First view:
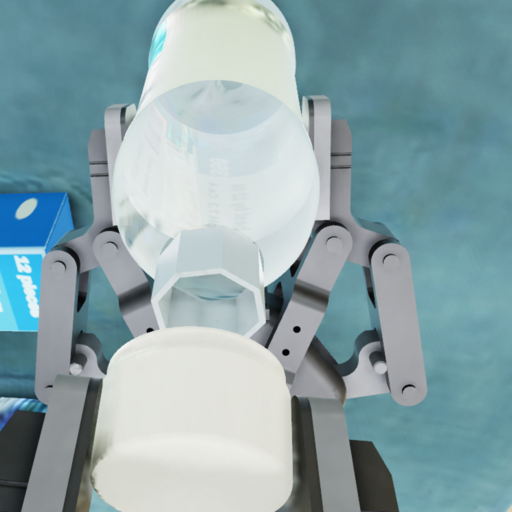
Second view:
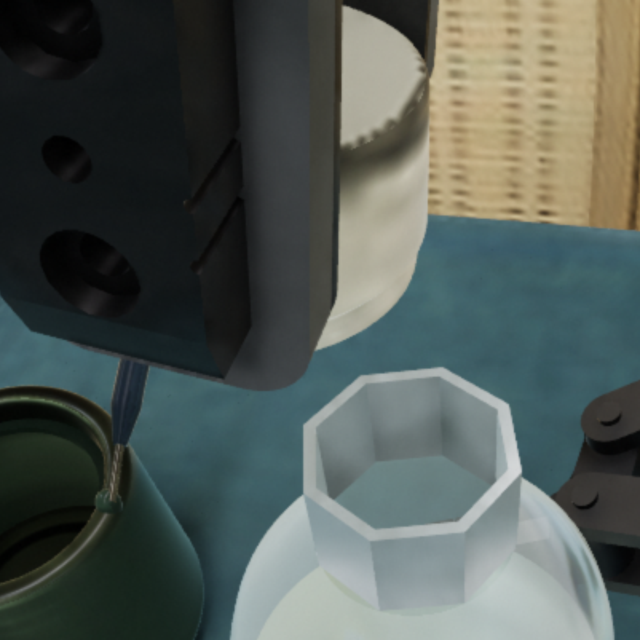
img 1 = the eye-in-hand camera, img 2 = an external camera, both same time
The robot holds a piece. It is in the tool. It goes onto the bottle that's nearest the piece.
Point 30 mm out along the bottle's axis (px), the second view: [390, 234]

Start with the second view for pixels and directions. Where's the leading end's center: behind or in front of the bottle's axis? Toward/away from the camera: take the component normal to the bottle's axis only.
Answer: Behind

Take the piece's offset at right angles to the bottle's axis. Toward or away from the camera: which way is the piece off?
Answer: Away from the camera
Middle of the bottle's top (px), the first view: [208, 312]
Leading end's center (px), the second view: [254, 245]
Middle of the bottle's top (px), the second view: [409, 447]
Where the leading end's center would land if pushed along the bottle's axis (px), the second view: [297, 450]

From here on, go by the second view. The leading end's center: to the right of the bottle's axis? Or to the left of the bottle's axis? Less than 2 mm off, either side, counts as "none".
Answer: Left

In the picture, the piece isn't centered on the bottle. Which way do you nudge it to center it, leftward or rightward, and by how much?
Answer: Rightward, 12.4 mm
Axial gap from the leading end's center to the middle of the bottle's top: 29.5 mm
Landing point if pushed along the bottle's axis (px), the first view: [203, 267]
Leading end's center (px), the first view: [196, 379]

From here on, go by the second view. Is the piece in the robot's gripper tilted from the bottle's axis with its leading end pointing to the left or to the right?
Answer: Left
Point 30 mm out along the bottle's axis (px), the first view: [202, 428]

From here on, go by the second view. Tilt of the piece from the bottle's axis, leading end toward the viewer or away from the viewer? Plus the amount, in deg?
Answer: 2° away
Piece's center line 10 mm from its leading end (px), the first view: [193, 434]

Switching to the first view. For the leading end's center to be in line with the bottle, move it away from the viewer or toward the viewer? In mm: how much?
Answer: 12.5 mm away
